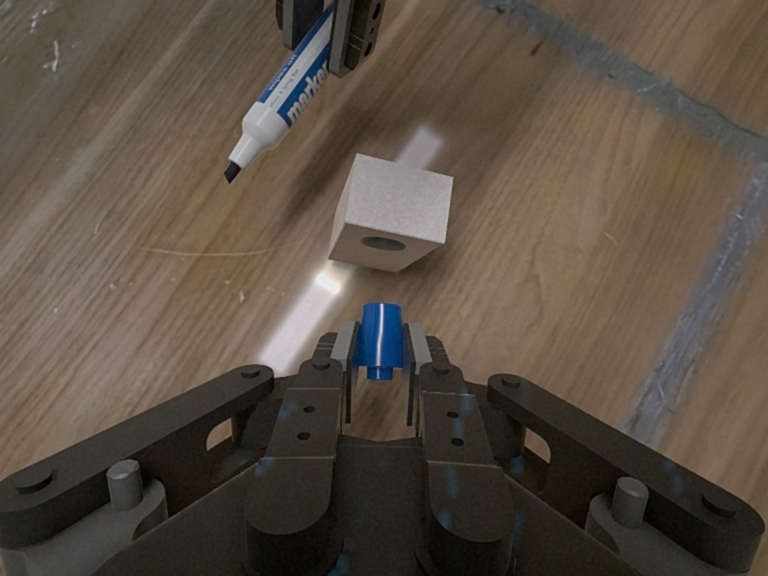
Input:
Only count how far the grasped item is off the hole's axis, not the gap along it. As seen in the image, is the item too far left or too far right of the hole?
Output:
Too far right
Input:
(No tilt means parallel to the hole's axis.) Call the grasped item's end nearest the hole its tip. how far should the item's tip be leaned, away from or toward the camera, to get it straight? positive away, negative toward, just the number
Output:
-4°
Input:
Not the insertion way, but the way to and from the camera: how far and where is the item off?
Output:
13 mm too close to the camera
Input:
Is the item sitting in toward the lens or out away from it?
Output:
in
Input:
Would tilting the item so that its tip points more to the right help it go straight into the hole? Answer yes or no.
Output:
yes
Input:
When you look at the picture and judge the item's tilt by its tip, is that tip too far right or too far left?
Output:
The tip is too far left.
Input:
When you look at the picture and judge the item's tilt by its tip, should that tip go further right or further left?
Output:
The tip should go further right.
